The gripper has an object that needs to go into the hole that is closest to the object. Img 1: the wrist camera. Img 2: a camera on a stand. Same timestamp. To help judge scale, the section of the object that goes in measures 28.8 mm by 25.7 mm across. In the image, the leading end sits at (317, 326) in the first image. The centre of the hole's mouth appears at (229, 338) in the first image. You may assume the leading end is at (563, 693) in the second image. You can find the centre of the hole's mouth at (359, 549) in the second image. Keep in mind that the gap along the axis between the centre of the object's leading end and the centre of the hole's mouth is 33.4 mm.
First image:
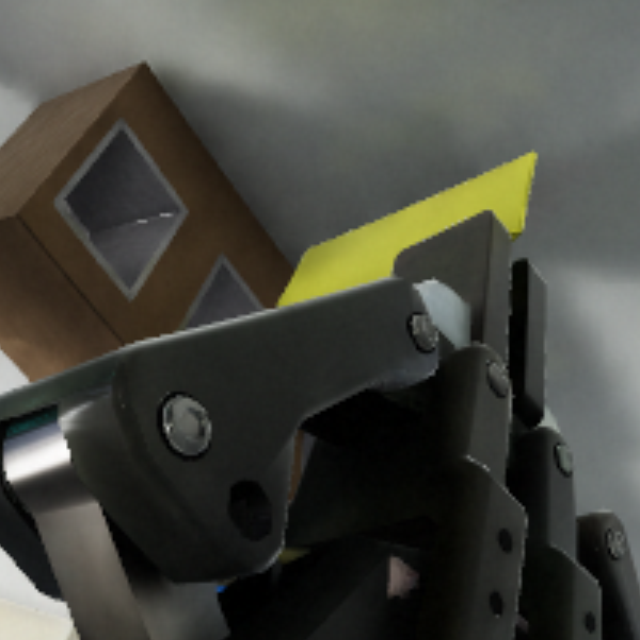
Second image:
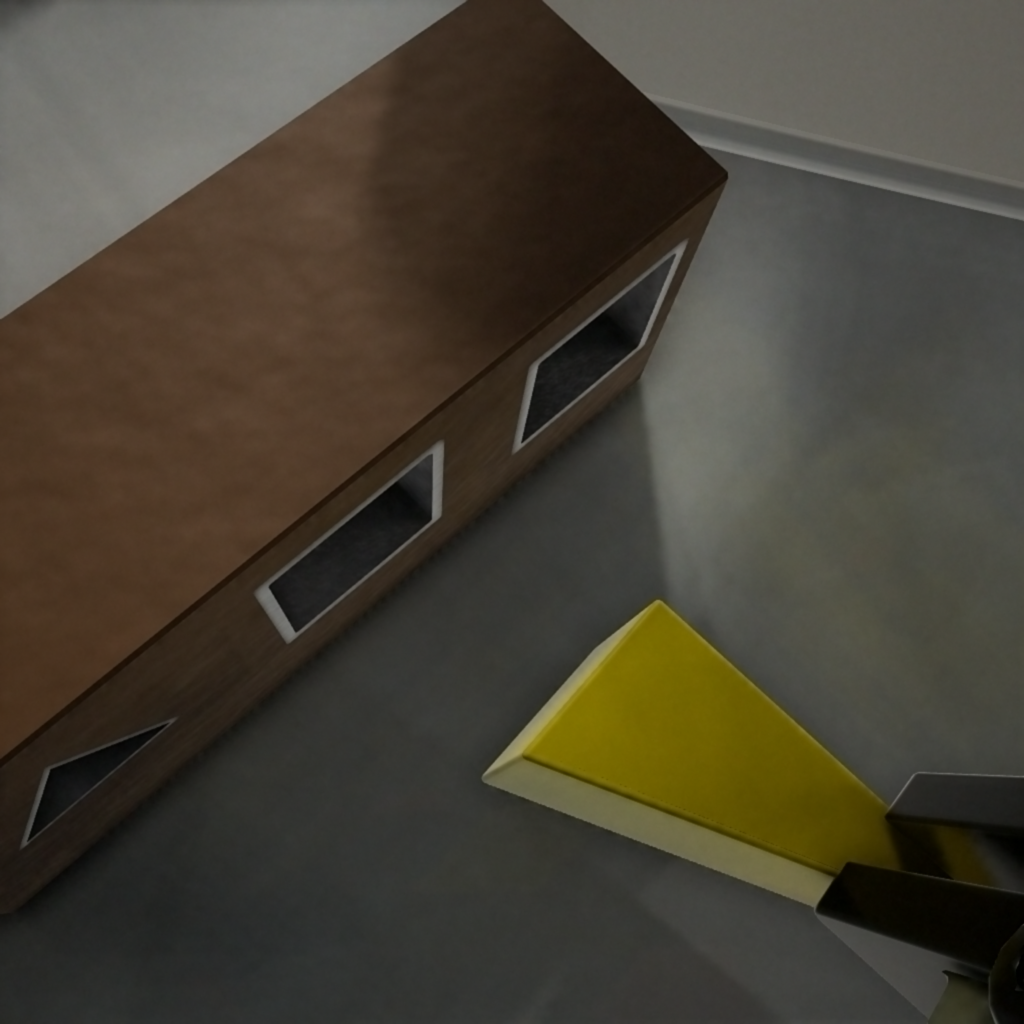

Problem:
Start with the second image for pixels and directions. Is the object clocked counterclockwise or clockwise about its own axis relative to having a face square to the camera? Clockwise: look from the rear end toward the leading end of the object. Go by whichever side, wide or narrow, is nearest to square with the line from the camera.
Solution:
clockwise

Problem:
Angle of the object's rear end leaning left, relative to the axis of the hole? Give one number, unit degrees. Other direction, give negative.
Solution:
-4

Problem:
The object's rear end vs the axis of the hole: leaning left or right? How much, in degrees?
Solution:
4 degrees right

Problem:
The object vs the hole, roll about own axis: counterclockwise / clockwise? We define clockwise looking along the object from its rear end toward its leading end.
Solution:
clockwise

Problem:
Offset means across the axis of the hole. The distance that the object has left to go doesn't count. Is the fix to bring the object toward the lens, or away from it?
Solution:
Away from the lens, 6.7 mm.

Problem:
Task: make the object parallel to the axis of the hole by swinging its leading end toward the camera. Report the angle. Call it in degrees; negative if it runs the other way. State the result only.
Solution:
-5

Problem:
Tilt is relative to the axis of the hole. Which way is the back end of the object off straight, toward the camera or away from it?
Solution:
Away from the camera, by 5°.
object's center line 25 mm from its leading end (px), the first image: (412, 294)
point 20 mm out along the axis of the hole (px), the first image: (293, 327)
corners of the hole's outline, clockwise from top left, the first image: (222, 262), (276, 331), (236, 415), (175, 345)
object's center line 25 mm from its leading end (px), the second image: (711, 831)
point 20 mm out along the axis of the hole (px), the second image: (456, 656)
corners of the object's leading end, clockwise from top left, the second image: (596, 646), (659, 595), (521, 754), (478, 779)
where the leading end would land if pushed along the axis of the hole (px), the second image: (390, 505)
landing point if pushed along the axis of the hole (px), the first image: (204, 344)
